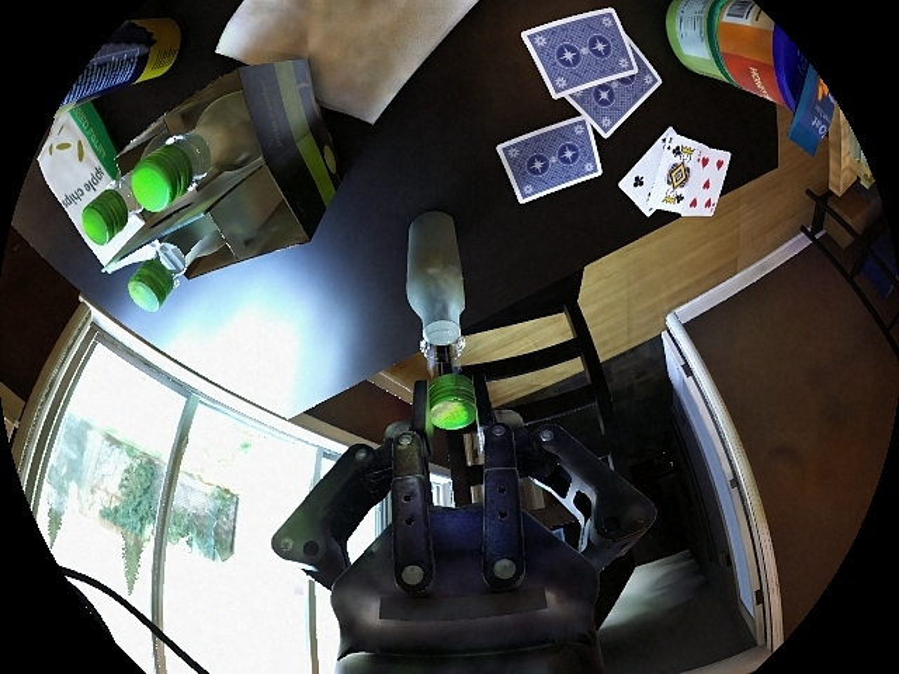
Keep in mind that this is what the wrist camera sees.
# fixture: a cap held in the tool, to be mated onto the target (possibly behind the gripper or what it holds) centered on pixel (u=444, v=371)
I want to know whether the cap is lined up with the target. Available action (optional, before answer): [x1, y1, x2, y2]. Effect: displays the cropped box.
[370, 290, 520, 440]
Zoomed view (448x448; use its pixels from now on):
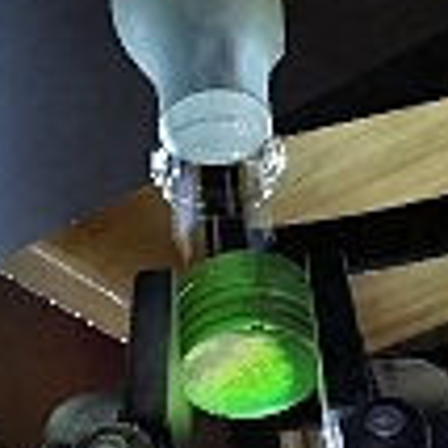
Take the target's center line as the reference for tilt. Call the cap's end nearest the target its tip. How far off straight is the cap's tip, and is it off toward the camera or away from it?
10.8°, away from the camera
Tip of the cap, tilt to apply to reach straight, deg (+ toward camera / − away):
10.8°
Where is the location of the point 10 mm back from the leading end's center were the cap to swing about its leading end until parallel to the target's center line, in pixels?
(247, 348)
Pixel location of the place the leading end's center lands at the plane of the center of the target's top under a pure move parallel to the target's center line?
(234, 205)
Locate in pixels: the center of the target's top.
(224, 242)
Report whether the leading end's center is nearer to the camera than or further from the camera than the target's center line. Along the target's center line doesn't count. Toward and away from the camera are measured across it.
Nearer
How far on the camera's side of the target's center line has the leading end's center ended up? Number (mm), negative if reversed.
12.4
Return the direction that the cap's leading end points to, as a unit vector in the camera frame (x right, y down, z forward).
[-0.07, -0.62, 0.78]
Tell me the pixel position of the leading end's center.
(243, 299)
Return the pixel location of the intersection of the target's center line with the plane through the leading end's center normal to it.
(232, 333)
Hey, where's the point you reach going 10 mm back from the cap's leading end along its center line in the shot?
(247, 342)
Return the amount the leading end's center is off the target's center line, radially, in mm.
12.7 mm
